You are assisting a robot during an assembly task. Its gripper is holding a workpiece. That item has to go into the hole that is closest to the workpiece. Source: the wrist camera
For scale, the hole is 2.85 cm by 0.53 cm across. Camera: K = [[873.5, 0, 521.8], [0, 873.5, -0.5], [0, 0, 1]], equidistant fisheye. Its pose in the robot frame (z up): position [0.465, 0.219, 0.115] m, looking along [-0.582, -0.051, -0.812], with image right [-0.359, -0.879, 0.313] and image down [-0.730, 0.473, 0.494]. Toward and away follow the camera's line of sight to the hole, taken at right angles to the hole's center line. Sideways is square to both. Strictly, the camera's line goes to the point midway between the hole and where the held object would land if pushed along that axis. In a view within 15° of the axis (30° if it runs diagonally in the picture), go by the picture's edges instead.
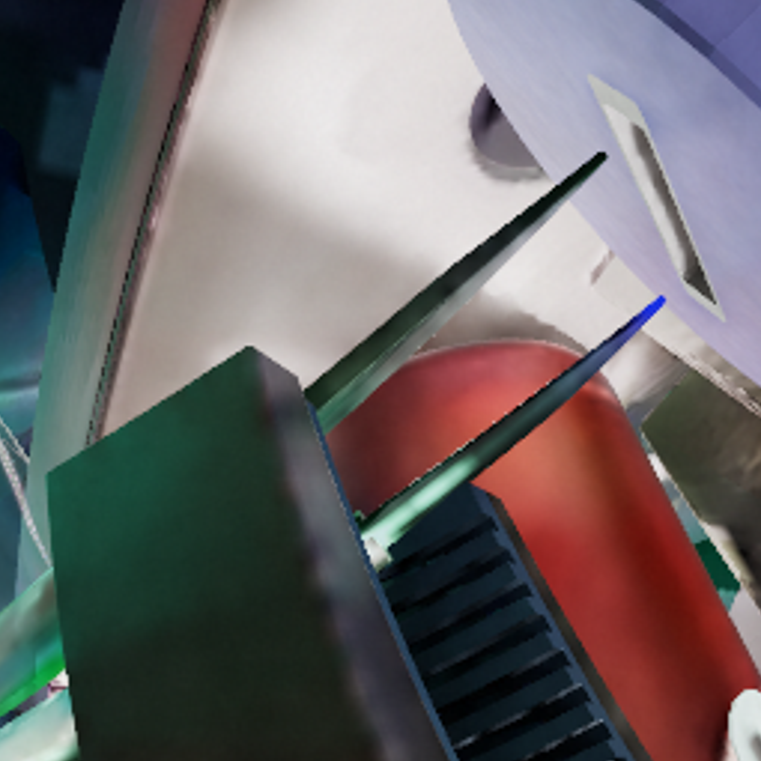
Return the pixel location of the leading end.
[643, 228]
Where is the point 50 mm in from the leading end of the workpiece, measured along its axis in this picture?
[242, 562]
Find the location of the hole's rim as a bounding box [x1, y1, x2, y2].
[600, 100, 718, 307]
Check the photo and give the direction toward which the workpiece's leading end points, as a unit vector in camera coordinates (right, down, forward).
[0.75, -0.61, 0.27]
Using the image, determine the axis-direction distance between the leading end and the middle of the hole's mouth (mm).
1 mm
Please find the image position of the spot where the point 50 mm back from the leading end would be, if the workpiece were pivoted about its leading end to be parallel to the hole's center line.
[237, 563]
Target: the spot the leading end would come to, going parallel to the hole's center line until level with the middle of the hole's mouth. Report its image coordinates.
[653, 220]
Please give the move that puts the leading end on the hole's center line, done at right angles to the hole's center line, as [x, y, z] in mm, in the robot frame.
[3.4, -0.9, 3.0]
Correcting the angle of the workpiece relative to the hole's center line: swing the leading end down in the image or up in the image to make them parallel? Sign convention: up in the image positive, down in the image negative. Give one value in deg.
0
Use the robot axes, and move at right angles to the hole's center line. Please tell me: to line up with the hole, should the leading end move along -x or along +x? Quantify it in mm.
+x, 3 mm
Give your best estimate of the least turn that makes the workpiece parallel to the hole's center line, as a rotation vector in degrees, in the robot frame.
[1, 0, -1]
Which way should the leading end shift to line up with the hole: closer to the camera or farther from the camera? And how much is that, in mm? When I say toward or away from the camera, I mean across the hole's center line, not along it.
Closer, 5 mm
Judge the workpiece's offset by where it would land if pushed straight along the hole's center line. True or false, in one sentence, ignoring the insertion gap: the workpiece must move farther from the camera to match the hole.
False, it must not move farther from the camera.
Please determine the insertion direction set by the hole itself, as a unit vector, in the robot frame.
[0.00, -0.96, -0.29]
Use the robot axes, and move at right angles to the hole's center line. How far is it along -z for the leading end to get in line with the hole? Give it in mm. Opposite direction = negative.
-3
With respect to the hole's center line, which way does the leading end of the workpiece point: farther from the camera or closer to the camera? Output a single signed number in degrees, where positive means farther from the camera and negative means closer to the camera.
-1
